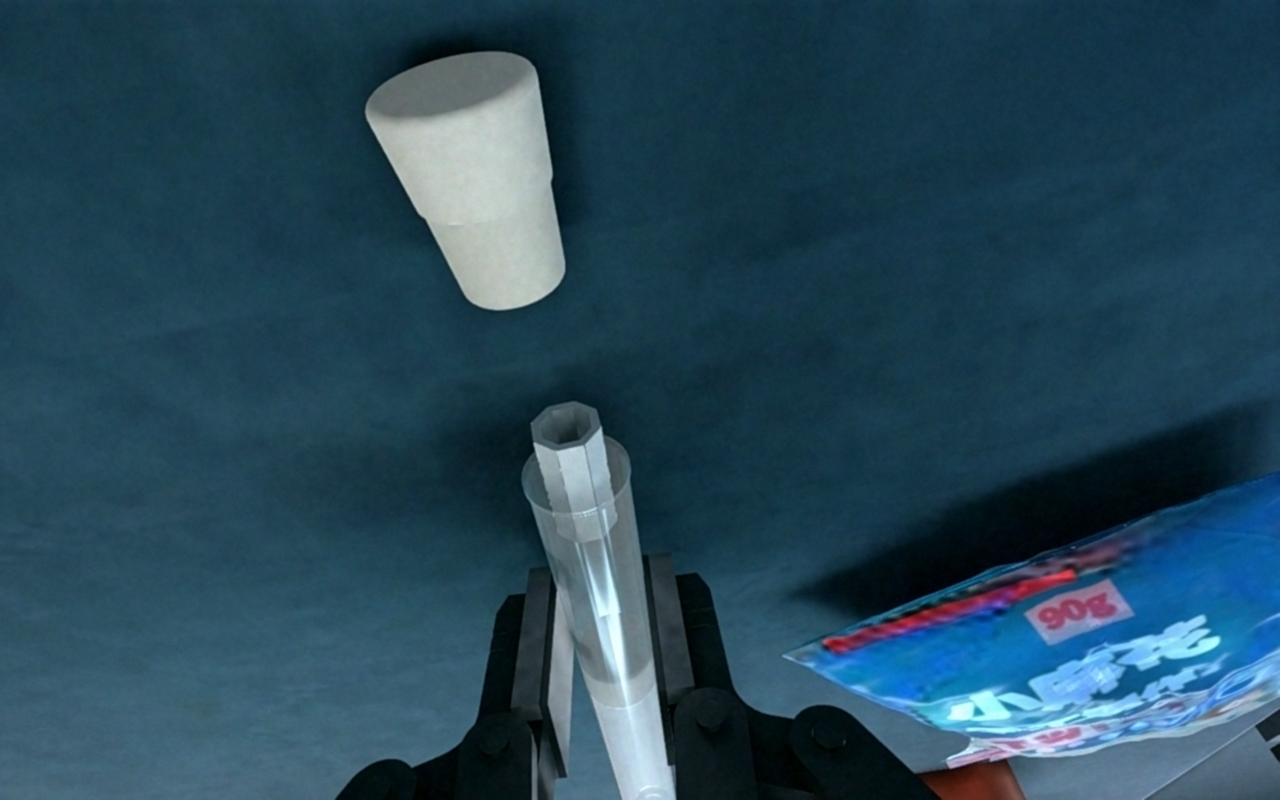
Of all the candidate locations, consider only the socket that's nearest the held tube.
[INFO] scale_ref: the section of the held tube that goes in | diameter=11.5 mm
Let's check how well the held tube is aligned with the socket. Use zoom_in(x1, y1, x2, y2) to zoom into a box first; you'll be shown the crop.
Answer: zoom_in(200, 100, 710, 610)
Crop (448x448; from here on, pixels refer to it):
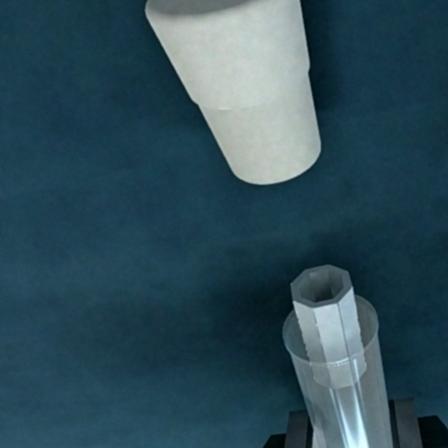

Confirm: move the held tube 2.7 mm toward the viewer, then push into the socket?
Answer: No. That move goes the wrong way. Tilt the held tube's tail end 4° to the right and 4° away from the viewer, pivoting on its leading end. Shift the held tube 2.7 mm away from the viewer. Then push it straight in.
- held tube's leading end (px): (321, 285)
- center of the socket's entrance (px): (277, 157)
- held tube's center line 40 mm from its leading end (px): (348, 408)
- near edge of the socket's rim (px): (284, 179)
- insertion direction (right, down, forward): [-0.14, -0.69, -0.71]
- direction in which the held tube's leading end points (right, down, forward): [-0.09, -0.75, -0.65]
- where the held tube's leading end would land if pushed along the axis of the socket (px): (280, 166)
